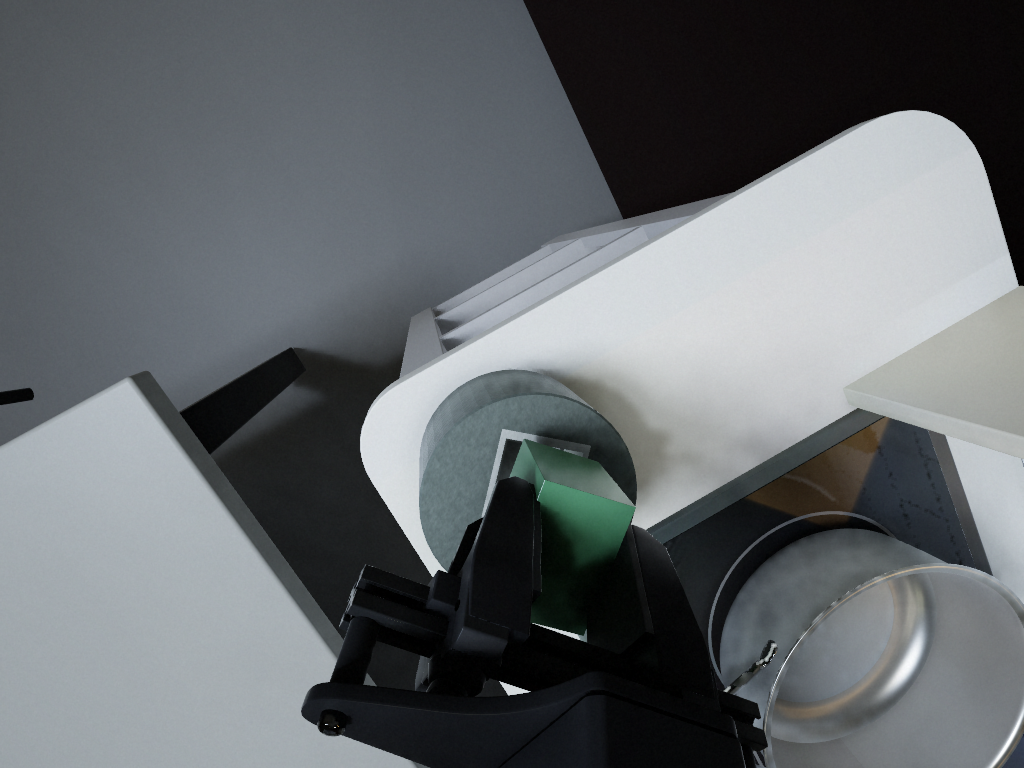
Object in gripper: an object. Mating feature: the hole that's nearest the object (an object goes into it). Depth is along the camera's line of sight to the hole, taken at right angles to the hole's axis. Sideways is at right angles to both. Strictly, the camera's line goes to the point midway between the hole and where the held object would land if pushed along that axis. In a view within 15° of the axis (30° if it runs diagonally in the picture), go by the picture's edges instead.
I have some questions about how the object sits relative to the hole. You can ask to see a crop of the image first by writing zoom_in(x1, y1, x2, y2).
zoom_in(400, 350, 670, 620)
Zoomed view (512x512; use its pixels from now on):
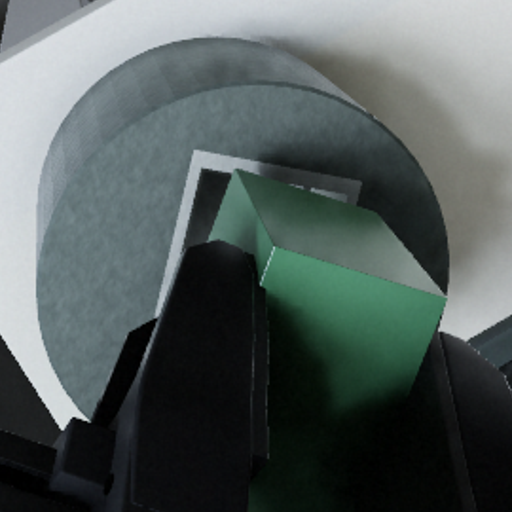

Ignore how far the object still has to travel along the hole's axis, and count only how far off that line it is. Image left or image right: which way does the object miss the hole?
Image right

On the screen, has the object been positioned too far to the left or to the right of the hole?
It has been positioned too far to the right.
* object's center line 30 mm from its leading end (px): (303, 377)
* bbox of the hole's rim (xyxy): [150, 167, 348, 399]
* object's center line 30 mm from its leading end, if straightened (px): (308, 376)

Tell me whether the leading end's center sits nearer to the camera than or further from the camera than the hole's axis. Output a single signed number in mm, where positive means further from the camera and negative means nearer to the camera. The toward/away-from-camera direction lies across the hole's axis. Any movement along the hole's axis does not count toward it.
-2.1

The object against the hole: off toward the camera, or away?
toward the camera
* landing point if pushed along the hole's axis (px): (255, 271)
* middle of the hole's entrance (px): (249, 286)

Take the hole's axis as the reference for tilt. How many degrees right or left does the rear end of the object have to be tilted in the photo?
1.6° right.

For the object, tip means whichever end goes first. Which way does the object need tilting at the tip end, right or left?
Left
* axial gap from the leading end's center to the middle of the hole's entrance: 10.2 mm
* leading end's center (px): (266, 293)
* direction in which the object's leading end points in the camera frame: [-0.12, -0.20, 0.97]

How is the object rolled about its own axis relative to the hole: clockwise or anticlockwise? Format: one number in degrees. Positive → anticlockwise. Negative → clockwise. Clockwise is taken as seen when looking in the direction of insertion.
-6.5
